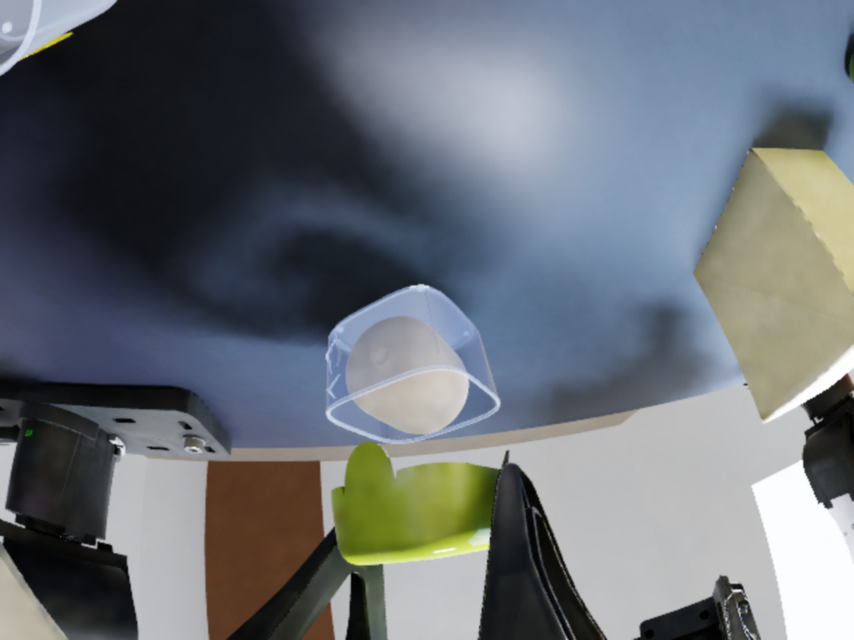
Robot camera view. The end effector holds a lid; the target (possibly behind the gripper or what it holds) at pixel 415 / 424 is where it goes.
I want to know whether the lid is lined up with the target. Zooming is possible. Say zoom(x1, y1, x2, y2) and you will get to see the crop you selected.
zoom(290, 370, 540, 620)
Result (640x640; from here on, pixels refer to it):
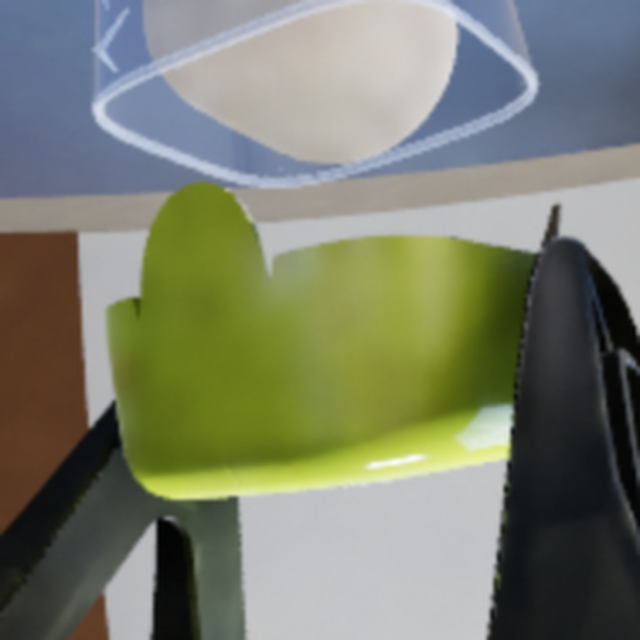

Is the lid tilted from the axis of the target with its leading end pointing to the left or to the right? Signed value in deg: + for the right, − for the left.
0

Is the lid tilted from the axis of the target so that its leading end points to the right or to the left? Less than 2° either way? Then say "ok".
ok

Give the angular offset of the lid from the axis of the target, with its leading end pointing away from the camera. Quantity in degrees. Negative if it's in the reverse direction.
-1

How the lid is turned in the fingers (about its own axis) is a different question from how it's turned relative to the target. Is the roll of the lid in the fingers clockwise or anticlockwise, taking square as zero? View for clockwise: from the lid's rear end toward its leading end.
anticlockwise
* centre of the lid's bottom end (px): (331, 217)
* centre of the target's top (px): (322, 139)
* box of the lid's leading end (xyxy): [158, 172, 465, 247]
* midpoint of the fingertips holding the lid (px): (362, 334)
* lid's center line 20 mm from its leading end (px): (356, 387)
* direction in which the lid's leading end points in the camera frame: [-0.14, -0.81, 0.58]
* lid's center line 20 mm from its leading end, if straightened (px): (356, 387)
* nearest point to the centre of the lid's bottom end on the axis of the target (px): (333, 217)
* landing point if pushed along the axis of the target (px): (320, 139)
